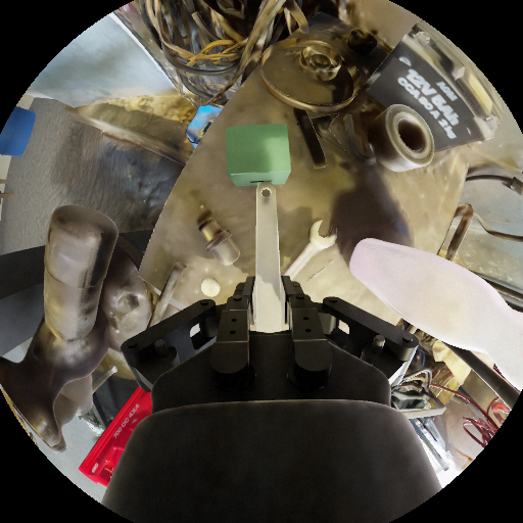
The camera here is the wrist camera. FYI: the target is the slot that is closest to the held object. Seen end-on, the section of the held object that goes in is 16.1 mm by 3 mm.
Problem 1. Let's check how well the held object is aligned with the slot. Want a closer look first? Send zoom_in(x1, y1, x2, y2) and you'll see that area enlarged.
zoom_in(190, 160, 300, 270)
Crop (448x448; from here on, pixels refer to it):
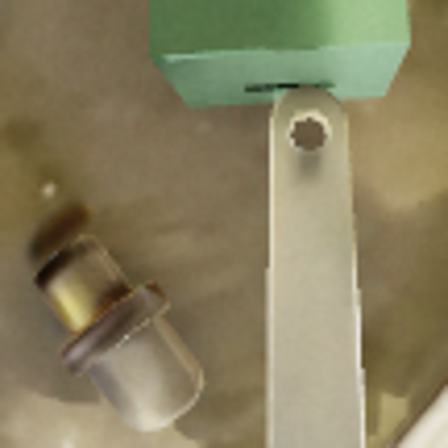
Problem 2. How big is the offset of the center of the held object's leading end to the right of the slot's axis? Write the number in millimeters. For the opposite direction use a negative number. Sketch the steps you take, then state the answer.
Leading end at (307,86), slot at (289,86)
Gap along the axis ≈ 1.1 mm
Pushed straight in, it lands at (307,80)
Its miss has a component of 17.8 px to the right
Scale that way ≈ 5.04 px/mm
Offset = 17.8 / 5.04 = 3.5 mm
So: +3.5
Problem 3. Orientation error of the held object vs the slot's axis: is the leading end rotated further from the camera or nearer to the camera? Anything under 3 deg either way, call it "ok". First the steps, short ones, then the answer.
If it were straight, the held object would be seen about 78° from end-on
It's seen about 70° from end-on
Its rear end leans 78 - 70 = 8° nearer to the camera, so its leading end points further from the camera
So: further
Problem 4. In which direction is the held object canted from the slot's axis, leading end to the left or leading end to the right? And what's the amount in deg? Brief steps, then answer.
Leading end at (307,86)
50 mm back along its center line: (314,341)
If it were straight, that would be at (320,340)
The difference has a component of 6.8 px to the left
At about 5.18 px/mm, that's 6.8 / 5.18 = 1.3 mm
Its rear end leans asin(1.3 / 50) = 1° that way, so its leading end points to the right
So: right, 1 deg
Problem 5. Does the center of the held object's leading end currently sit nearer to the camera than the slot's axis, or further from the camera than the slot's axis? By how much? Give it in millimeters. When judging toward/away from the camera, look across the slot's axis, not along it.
Hard to tell from this view: probably between 8.0 mm nearer and 10.0 mm further. A closer look or another angle would help.
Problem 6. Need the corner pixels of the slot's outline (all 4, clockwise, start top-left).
(243,86), (335,81), (334,86), (244,91)
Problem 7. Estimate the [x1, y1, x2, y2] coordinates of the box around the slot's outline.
[243, 81, 335, 91]
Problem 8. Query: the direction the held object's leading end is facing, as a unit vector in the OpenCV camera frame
[-0.02, -1.00, -0.05]
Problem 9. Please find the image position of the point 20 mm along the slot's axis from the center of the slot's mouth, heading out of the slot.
(295,183)
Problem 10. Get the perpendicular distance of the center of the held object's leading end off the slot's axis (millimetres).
5.6 mm
